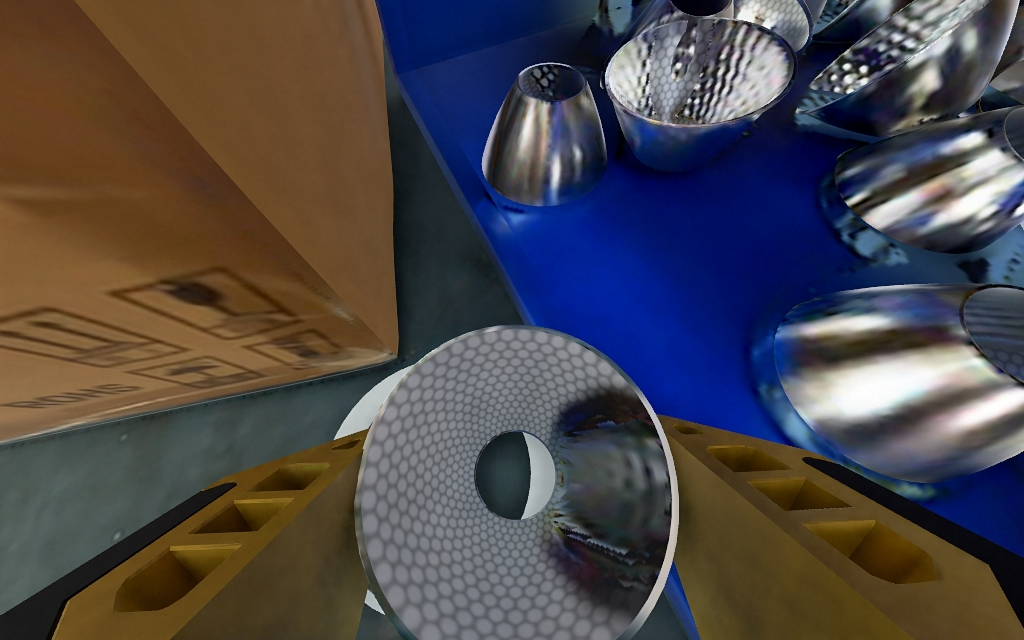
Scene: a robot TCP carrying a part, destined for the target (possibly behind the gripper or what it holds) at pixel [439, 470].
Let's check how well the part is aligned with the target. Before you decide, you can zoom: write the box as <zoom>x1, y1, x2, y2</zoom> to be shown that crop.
<zoom>290, 90, 840, 640</zoom>
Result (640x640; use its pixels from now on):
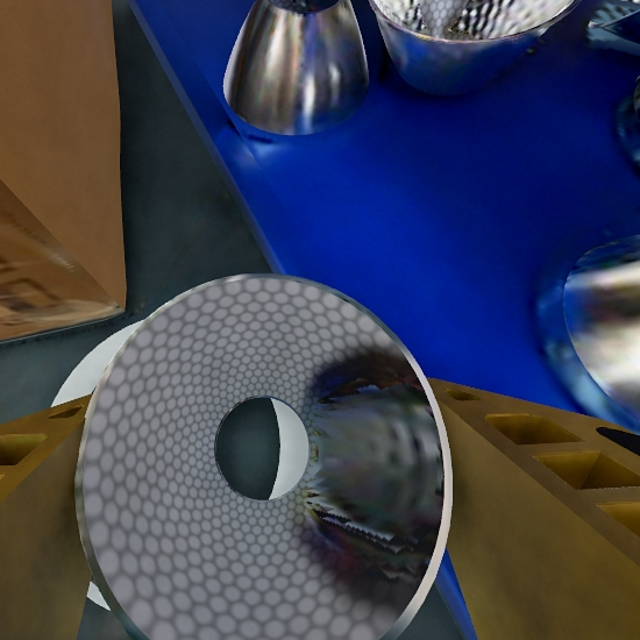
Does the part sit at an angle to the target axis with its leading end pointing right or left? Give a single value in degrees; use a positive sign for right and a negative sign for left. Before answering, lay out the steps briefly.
Leading end at (262, 445)
30 mm back along its center line: (262, 440)
If it were straight, that would be at (262, 447)
The difference has a component of 0.1 px left
At about 4.15 px/mm, that's 0.1 / 4.15 = 0.0 mm
Its tail end leans asin(0.0 / 30) = 0° that way
Answer: 0
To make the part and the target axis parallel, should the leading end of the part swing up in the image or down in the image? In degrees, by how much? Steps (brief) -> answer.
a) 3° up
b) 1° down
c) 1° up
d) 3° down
Leading end at (262, 445)
30 mm back along its center line: (262, 440)
If it were straight, that would be at (262, 447)
The difference has a component of 7.4 px up in the image
At about 4.6 px/mm, that's 7.4 / 4.6 = 1.6 mm
Its tail end leans asin(1.6 / 30) = 3° that way, so its leading end points down in the image
Answer: a
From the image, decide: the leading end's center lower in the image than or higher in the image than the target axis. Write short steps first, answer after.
Leading end at (262, 445), target at (173, 442)
Gap along the axis ≈ 4.9 mm
Pushed straight in, it lands at (262, 445)
Its miss has a component of 2.5 px down in the image
Scale that way ≈ 3.4 px/mm
Offset = 2.5 / 3.4 = 0.7 mm
Answer: Lower
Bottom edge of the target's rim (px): (161, 584)
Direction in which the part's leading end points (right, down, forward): [0.01, 0.47, 0.88]
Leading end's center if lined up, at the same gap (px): (170, 443)
